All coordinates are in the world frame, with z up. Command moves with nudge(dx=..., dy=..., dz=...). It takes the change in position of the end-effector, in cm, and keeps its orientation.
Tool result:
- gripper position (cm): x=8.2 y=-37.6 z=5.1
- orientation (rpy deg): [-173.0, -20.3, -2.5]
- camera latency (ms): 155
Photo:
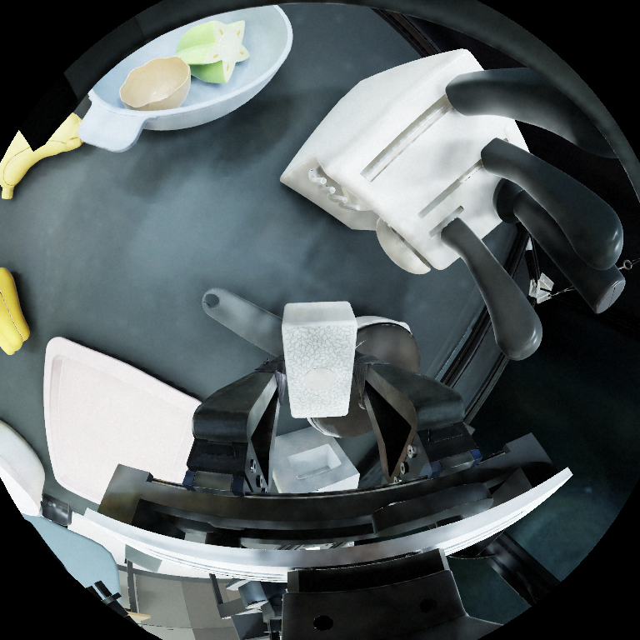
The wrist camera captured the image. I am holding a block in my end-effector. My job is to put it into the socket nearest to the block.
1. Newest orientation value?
[-173.0, -20.3, -2.5]
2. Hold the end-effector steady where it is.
nudge(dx=0.0, dy=0.0, dz=0.0)
